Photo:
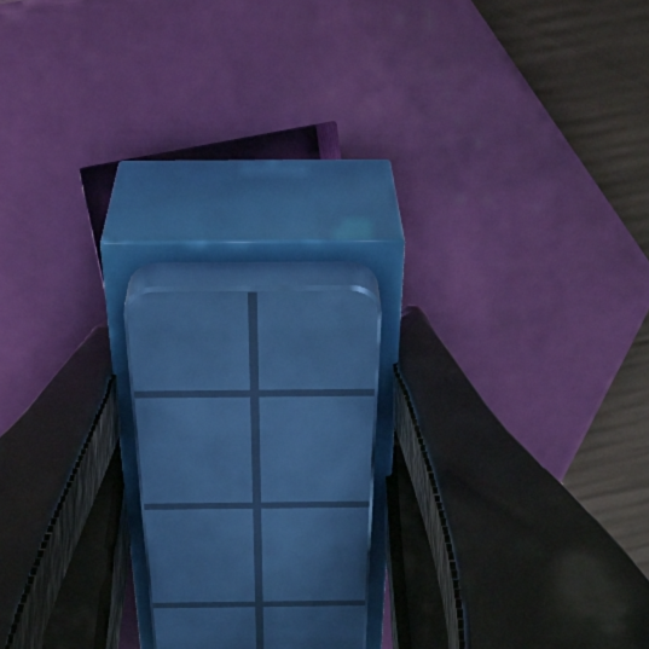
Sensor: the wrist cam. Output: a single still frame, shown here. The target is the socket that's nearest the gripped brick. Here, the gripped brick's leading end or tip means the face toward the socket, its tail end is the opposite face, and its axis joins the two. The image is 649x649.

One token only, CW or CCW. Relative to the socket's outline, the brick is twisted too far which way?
CW
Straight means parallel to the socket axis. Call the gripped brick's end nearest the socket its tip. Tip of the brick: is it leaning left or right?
Right.
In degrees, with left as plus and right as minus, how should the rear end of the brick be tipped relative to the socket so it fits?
-13.7°
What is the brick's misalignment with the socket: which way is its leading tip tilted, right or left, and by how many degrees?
Right, 13.7 degrees
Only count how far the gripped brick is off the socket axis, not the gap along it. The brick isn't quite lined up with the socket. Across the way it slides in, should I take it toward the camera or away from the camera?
away
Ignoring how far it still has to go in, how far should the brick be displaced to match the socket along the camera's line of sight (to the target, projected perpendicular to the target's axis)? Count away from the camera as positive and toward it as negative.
+3.0 mm
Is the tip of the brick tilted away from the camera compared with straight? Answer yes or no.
no
